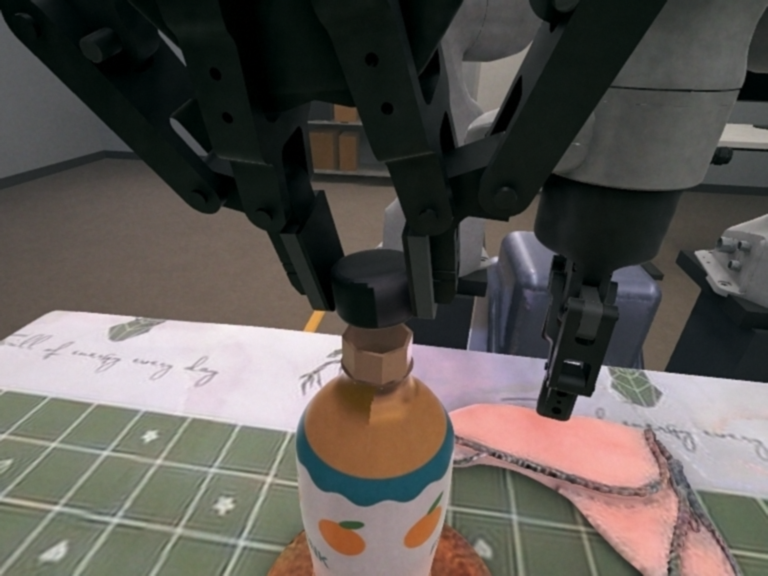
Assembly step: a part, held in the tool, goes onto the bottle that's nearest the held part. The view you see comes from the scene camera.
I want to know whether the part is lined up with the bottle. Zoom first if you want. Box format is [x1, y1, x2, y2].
[300, 230, 440, 370]
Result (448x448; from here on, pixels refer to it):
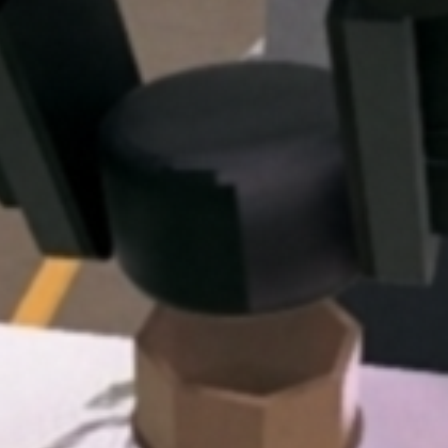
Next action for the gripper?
Tilt the part's rear end 7° right, pivoting on its lower end. Shift the part 8.0 mm closer to the camera. Then guide it straight on.
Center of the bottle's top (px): (250, 333)
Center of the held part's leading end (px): (251, 251)
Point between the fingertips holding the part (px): (244, 169)
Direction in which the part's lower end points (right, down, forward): [0.09, 0.88, 0.47]
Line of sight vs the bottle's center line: 55°
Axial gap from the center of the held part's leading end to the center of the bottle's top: 5.4 mm
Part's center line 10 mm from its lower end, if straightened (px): (254, 172)
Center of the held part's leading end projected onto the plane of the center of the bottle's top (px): (250, 291)
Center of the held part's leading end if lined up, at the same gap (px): (251, 291)
